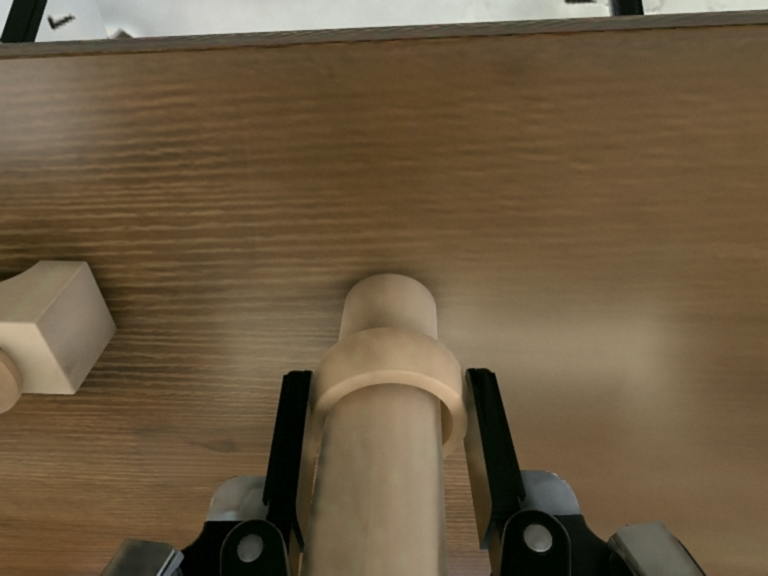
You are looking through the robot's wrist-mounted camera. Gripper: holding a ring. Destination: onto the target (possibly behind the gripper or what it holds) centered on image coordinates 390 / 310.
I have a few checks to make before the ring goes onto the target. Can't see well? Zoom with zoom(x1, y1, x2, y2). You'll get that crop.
zoom(230, 200, 510, 480)
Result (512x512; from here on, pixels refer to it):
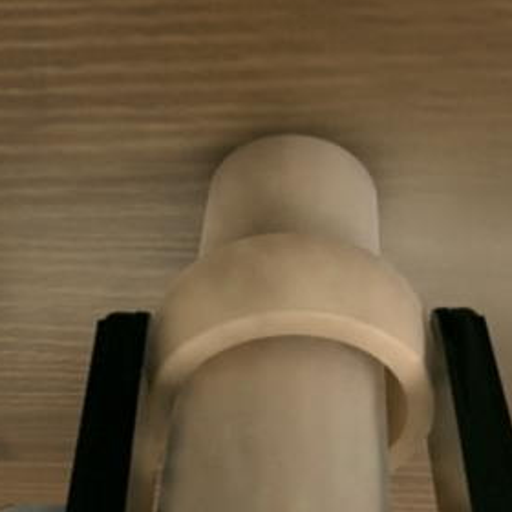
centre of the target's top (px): (293, 201)
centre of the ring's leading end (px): (288, 331)
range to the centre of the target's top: 16.7 cm
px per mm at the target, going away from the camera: 4.3
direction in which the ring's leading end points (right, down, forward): [-0.02, -0.60, 0.80]
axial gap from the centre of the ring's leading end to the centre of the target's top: 29.5 mm
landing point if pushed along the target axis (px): (295, 203)
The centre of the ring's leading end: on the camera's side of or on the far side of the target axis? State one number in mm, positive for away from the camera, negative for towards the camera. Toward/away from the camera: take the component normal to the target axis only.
0.3
